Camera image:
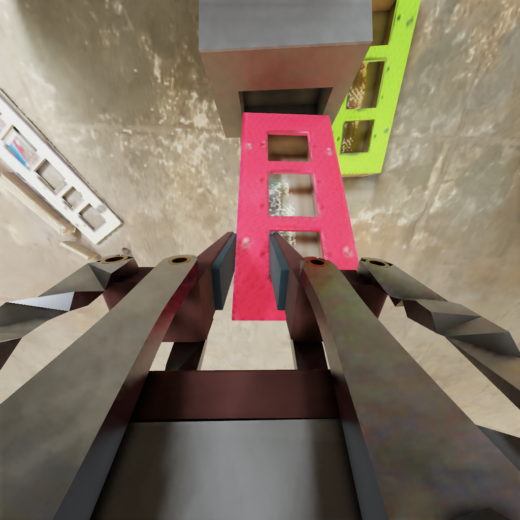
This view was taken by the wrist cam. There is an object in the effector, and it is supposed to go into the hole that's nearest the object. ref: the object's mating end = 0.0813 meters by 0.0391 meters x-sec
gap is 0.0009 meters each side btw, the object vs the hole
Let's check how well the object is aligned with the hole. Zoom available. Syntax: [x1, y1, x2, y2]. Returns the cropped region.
[140, 30, 420, 310]
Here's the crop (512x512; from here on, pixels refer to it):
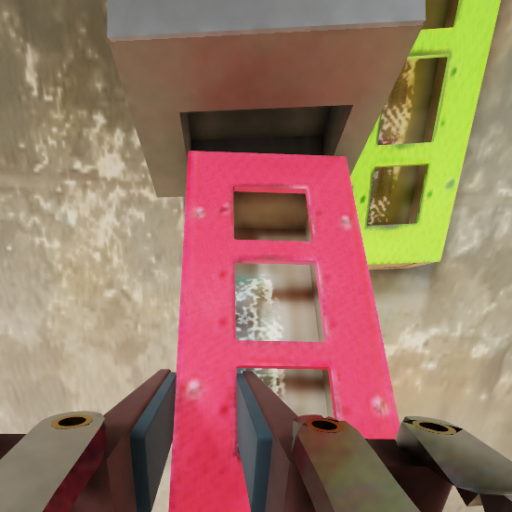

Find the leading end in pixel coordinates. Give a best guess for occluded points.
(261, 194)

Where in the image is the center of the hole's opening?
(260, 150)

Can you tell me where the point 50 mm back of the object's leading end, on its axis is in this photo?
(265, 261)

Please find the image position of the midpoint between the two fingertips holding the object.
(206, 397)

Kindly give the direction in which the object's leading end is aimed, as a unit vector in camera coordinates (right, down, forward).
[0.00, -0.95, 0.30]

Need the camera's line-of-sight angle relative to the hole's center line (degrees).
45 degrees

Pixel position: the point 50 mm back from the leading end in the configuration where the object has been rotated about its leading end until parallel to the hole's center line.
(262, 279)

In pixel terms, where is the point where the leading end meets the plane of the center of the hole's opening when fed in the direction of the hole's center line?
(261, 164)

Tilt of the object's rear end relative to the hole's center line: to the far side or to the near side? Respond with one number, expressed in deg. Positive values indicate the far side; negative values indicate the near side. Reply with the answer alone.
-16

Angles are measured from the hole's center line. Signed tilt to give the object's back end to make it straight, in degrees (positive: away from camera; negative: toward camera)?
+16°

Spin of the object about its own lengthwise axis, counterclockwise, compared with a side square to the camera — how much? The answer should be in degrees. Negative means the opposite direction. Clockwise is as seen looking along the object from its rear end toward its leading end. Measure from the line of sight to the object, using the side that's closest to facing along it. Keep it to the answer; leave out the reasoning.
-13

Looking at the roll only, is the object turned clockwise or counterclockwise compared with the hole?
Clockwise

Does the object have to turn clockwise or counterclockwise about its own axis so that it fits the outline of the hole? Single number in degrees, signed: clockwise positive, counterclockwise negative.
-3

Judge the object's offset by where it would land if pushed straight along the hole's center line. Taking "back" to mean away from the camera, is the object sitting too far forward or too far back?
too far back

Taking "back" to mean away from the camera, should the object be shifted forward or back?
forward

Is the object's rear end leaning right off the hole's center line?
Yes

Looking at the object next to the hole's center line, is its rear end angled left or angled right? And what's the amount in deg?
Right, 2 degrees
